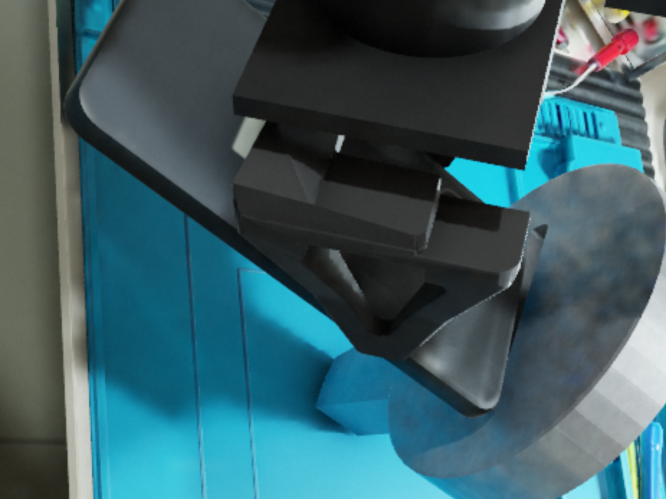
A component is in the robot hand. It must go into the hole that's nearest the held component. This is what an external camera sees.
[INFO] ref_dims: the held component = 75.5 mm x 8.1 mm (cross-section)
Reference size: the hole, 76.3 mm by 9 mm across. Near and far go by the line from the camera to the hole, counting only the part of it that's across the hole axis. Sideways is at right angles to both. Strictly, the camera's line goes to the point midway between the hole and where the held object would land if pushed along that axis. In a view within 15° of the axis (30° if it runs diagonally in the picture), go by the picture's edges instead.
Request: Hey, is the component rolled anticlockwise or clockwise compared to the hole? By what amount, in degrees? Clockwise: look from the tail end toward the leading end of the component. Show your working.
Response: Across its leading end, its midline runs from x=491, y=414 to x=522, y=254
Matched to the hole, that would run from x=482, y=417 to x=531, y=250
So it's rolled about 7° anticlockwise
So: anticlockwise, 7 degrees
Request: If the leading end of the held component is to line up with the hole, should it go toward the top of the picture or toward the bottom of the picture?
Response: up
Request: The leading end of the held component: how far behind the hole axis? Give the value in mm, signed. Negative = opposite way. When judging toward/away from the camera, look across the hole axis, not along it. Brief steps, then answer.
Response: Leading end at x=507, y=330, hole at x=513, y=313
Gap along the axis ≈ 2.6 mm
Pushed straight in, it lands at x=513, y=334
Its miss has a component of 13.5 px toward the viewer
Scale that way ≈ 1.52 px/mm
Offset = 13.5 / 1.52 = 8.9 mm
So: -8.9
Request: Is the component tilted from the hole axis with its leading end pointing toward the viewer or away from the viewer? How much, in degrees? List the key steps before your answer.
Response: If it were straight, the component would be seen about 60° from end-on
It's seen about 59° from end-on
Its tail end leans 60 - 59 = 1° toward the viewer, so its leading end points away from the viewer
So: away, 1 degree
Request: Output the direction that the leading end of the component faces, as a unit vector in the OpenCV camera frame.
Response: [0.73, 0.55, 0.41]
